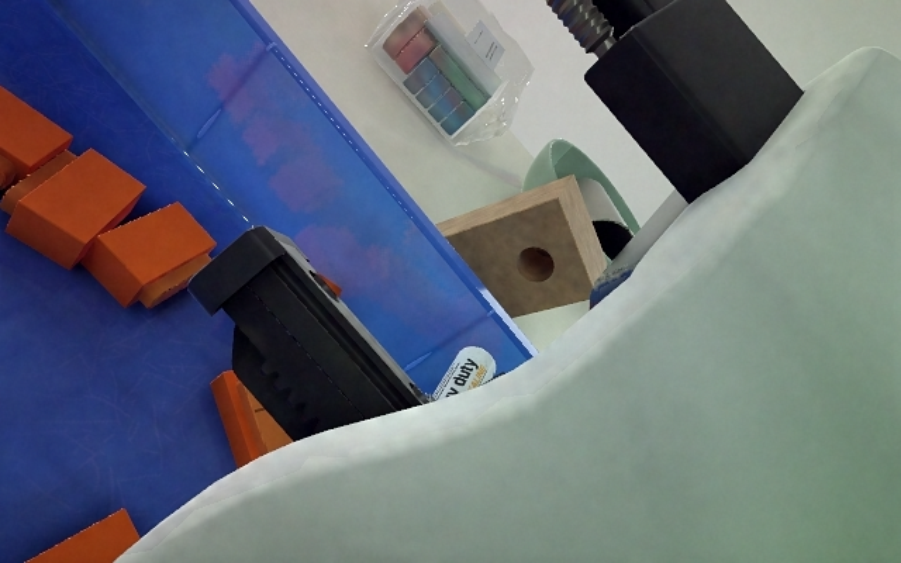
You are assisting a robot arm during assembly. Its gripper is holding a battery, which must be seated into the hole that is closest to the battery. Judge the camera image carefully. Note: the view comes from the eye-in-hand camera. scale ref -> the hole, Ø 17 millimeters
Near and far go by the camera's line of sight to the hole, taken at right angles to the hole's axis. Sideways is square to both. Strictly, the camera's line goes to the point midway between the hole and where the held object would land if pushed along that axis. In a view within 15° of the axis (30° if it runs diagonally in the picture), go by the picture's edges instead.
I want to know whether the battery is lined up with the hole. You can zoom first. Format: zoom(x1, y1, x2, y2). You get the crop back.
zoom(390, 220, 610, 440)
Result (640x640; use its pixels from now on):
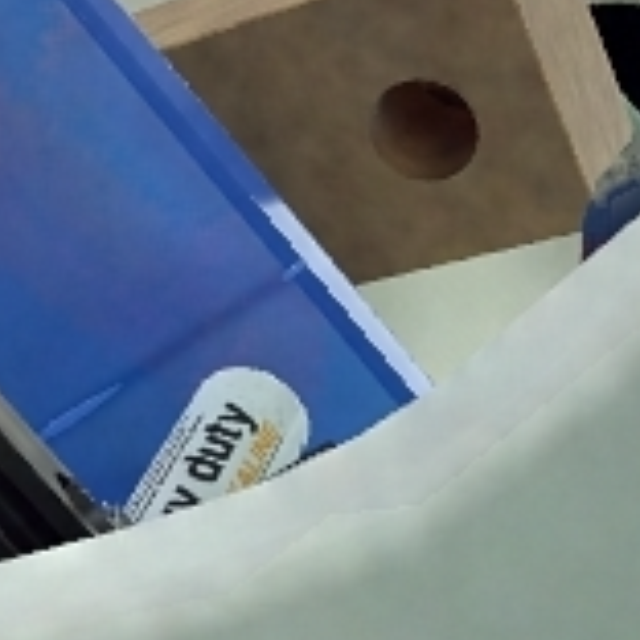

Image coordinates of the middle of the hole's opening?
[422, 131]

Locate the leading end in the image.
[254, 414]

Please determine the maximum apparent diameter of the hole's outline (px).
112 px

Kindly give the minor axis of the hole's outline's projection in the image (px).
99 px

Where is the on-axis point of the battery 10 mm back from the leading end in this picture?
[224, 465]

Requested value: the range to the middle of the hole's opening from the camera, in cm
24.1 cm

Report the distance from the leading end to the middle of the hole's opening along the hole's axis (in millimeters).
70.2 mm

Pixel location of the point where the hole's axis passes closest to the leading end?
[284, 366]

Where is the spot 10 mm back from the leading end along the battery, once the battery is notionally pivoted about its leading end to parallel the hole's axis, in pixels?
[225, 461]

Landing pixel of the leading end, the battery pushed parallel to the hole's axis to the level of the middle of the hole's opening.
[397, 171]

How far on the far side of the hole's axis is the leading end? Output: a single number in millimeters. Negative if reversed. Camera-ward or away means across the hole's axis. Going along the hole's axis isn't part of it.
8.3

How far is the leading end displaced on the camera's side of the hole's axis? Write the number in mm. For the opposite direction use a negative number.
-8.3

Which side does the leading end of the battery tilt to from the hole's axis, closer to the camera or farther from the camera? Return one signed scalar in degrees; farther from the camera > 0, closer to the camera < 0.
-3

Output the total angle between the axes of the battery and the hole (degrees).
4°
